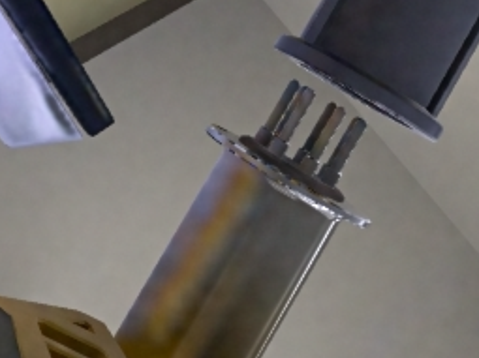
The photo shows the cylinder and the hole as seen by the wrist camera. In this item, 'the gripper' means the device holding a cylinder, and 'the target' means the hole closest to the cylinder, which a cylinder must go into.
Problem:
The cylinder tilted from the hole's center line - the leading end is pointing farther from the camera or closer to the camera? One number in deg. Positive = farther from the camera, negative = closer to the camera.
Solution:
-1

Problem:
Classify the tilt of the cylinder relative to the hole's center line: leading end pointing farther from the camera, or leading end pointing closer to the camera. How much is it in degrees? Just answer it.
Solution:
1° closer

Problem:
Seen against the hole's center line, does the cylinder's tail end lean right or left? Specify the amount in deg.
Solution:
0°

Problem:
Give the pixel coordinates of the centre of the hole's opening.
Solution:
(353, 94)

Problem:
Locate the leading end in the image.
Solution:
(331, 100)

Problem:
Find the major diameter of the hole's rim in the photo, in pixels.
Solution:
134

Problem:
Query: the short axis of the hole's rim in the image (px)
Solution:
5

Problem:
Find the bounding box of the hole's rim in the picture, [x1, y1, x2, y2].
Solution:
[296, 60, 411, 128]

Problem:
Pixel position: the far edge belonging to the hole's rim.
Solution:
(352, 96)

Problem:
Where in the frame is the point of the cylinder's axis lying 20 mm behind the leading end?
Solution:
(265, 213)

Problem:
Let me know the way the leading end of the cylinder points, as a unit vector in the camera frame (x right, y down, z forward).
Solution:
[0.51, -0.86, 0.07]

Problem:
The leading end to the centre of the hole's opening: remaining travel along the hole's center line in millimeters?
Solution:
3 mm

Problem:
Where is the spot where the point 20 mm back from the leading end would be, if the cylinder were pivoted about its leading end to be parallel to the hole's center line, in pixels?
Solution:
(265, 213)

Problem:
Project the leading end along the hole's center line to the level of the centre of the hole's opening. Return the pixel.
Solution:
(340, 84)

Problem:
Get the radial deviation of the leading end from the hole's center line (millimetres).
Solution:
8
